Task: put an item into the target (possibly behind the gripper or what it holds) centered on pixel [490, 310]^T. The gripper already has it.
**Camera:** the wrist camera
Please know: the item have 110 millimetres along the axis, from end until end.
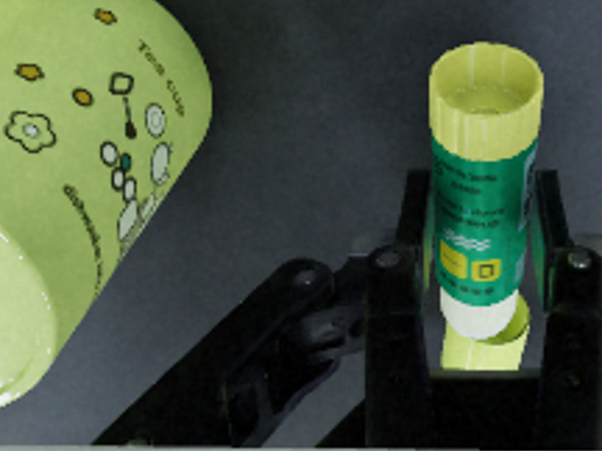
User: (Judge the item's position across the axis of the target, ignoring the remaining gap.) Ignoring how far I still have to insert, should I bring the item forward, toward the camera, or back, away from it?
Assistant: I should bring it back.
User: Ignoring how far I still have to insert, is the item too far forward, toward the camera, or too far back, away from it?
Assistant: It's too far forward.
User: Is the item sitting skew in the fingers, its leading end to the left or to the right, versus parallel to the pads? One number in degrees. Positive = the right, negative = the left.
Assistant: -1
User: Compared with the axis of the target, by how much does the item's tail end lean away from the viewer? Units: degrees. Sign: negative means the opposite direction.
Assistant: -13
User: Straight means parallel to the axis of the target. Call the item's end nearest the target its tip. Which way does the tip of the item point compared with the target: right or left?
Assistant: Right
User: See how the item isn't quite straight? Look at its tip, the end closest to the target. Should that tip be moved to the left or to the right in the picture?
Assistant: Left
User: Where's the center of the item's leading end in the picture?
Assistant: x=478, y=306
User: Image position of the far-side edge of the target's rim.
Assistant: x=495, y=284
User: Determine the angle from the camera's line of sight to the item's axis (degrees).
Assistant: 31
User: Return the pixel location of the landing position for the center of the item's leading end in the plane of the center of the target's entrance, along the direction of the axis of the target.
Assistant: x=474, y=326
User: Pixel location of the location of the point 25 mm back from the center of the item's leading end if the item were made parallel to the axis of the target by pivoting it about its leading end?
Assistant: x=488, y=254
